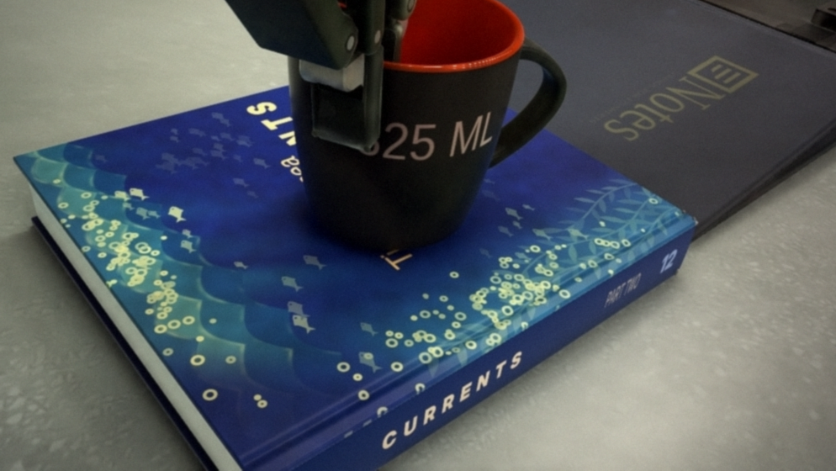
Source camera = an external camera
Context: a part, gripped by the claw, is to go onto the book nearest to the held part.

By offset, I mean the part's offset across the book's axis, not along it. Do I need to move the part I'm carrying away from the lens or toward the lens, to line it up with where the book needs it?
I need to move it away from the lens.
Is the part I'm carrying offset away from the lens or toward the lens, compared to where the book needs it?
It's offset toward the lens.
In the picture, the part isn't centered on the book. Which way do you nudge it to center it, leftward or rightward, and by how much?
Leftward, 11.8 mm
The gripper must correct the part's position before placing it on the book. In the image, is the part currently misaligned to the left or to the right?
To the right
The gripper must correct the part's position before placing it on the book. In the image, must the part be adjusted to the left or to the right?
To the left
